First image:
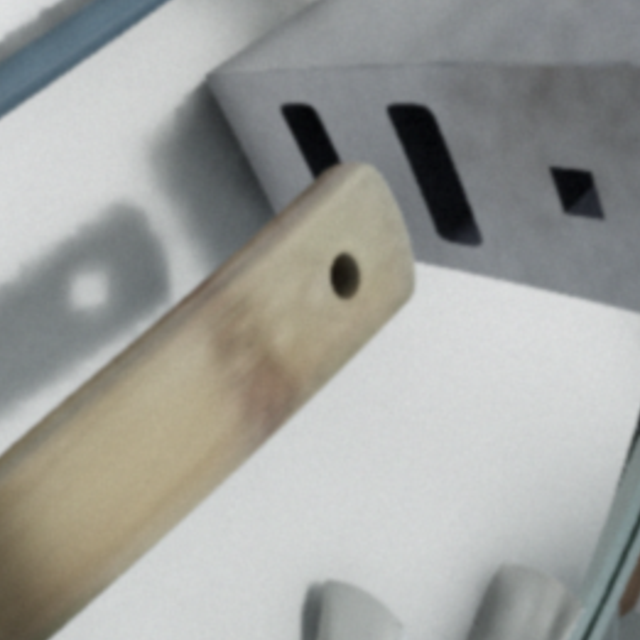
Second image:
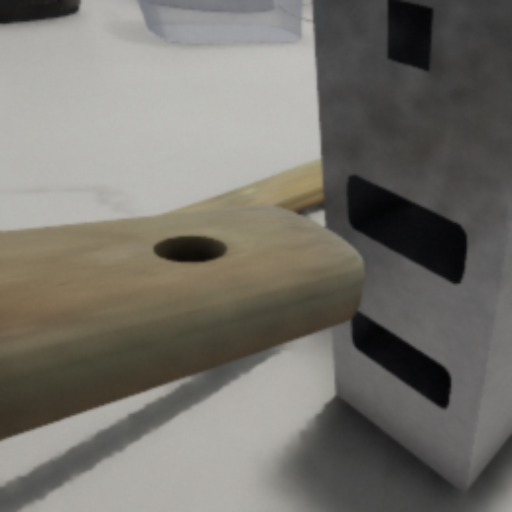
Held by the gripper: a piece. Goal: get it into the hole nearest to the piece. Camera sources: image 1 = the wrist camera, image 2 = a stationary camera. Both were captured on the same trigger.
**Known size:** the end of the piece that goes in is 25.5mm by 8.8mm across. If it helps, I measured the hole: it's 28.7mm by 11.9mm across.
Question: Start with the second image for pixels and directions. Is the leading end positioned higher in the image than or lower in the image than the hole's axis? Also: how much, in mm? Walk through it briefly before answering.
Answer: Leading end at [329, 251], hole at [402, 227]
Gap along the axis ≈ 14.8 mm
Pushed straight in, it lands at [398, 219]
Its miss has a component of 8.9 px toward the top of the picture
Scale that way ≈ 5.65 px/mm
Offset = 8.9 / 5.65 = 1.6 mm
Answer: higher, 1.6 mm
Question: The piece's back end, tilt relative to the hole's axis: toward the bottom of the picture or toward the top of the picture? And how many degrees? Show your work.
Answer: Leading end at [329, 251]
20 mm back along its center line: [184, 282]
If it were straight, that would be at [192, 315]
The difference has a component of 33.9 px toward the top of the picture
At about 8.43 px/mm, that's 33.9 / 8.43 = 4.0 mm
Its back end leans asin(4.0 / 20) = 12° that way, so its leading end points toward the bottom of the picture
Answer: up, 12°
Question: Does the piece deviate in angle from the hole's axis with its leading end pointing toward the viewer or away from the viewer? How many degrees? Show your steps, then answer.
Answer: If it were straight, the piece would be seen about 60° from end-on
It's seen about 56° from end-on
Its back end leans 60 - 56 = 4° toward the viewer, so its leading end points away from the viewer
Answer: away, 4°
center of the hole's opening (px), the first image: [435, 175]
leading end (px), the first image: [386, 215]
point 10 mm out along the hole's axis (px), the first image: [401, 205]
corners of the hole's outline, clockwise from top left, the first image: [383, 103], [429, 104], [485, 249], [440, 240]
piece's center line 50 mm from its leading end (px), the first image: [203, 385]
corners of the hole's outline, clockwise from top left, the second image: [346, 170], [469, 229], [462, 288], [348, 226]
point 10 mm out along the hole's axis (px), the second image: [358, 248]
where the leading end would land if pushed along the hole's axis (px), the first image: [439, 171]
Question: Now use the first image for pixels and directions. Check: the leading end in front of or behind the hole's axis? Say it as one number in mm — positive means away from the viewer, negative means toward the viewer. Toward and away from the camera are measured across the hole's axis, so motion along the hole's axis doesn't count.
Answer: -1.6
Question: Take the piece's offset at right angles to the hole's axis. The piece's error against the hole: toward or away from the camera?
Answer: Toward
